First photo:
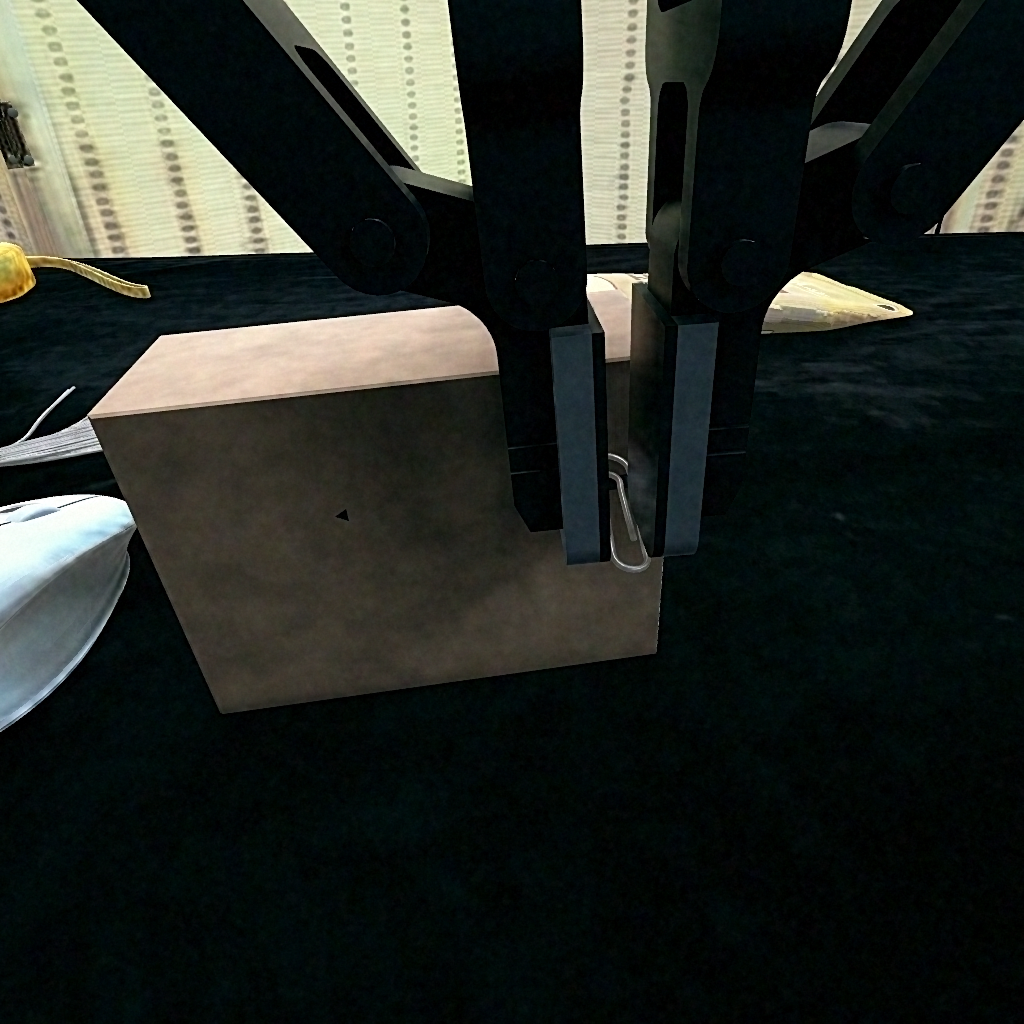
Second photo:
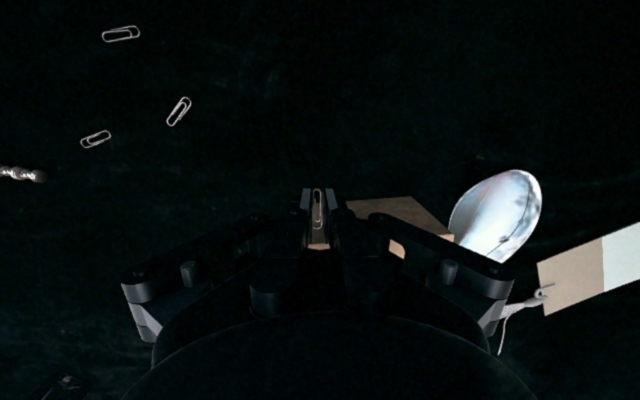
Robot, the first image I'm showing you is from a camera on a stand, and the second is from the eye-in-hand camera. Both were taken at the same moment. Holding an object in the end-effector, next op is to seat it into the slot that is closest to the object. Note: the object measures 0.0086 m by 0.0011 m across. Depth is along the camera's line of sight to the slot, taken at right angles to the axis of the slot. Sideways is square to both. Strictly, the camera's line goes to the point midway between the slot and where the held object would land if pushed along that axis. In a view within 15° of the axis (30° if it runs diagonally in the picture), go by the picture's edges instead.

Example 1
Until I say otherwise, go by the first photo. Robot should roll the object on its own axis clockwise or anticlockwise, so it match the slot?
anticlockwise
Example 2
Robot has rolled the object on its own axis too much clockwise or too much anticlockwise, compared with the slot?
clockwise
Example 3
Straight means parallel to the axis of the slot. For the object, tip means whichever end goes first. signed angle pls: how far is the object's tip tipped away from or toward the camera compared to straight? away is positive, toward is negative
-7°
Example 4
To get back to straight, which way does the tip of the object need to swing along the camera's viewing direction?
Away from the camera
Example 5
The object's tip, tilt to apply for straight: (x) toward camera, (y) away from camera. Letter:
y
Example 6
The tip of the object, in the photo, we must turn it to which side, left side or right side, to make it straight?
left
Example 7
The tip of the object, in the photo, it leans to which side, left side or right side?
right
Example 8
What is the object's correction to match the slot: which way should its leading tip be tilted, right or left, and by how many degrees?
Left, 10 degrees
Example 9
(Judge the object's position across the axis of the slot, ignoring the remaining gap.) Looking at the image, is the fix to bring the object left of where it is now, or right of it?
The fix is to bring it left.
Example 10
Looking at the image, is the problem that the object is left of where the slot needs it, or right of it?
It's right of it.
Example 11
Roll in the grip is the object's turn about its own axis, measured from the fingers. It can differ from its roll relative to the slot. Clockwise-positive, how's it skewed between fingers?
+11°
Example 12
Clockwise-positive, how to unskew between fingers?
-11°
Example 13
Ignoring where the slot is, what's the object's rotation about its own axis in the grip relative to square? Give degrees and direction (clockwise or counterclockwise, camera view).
11° clockwise
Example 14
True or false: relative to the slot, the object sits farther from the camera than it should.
False
